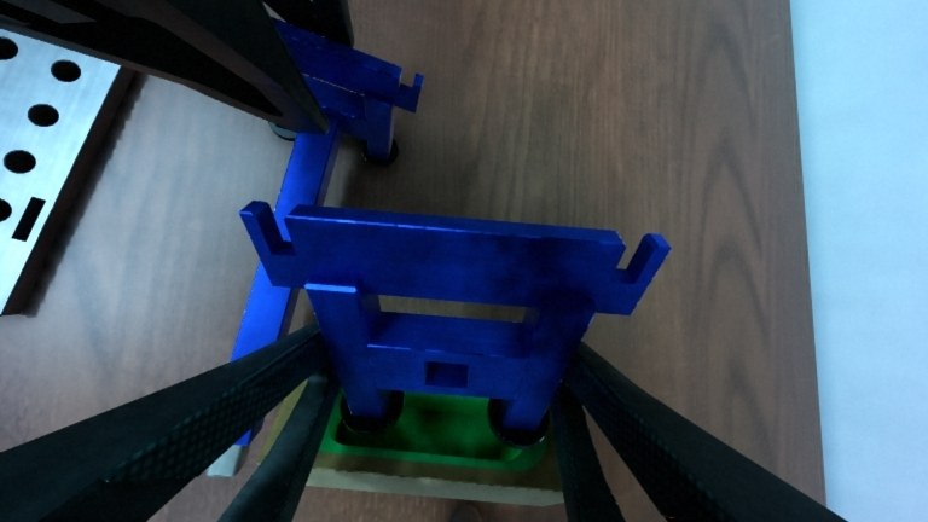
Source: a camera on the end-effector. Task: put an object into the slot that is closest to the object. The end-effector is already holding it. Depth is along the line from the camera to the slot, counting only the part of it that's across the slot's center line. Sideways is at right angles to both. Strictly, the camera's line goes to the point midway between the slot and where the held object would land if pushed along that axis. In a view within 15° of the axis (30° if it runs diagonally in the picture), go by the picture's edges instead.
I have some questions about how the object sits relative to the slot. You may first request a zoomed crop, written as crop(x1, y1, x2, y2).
crop(290, 142, 670, 522)
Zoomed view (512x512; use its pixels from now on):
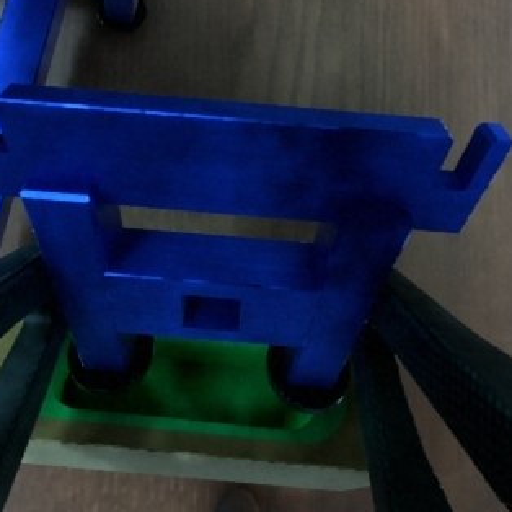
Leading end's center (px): [209, 361]
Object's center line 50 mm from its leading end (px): [216, 241]
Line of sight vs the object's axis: 24.7°
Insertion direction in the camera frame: [-0.19, 0.65, 0.73]
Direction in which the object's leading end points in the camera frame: [-0.07, 0.77, 0.63]
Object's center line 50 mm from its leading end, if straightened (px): [249, 279]
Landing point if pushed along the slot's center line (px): [206, 368]
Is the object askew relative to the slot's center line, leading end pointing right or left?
Right
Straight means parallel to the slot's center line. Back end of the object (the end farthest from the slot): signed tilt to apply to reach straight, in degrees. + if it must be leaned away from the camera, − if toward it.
-5.7°
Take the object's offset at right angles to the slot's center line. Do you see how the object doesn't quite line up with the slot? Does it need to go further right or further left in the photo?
It needs to go further left.
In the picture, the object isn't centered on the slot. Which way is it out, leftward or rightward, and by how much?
Rightward, 4 mm
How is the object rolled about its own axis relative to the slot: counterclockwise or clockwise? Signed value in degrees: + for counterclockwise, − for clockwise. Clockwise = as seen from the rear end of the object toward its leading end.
-0.9
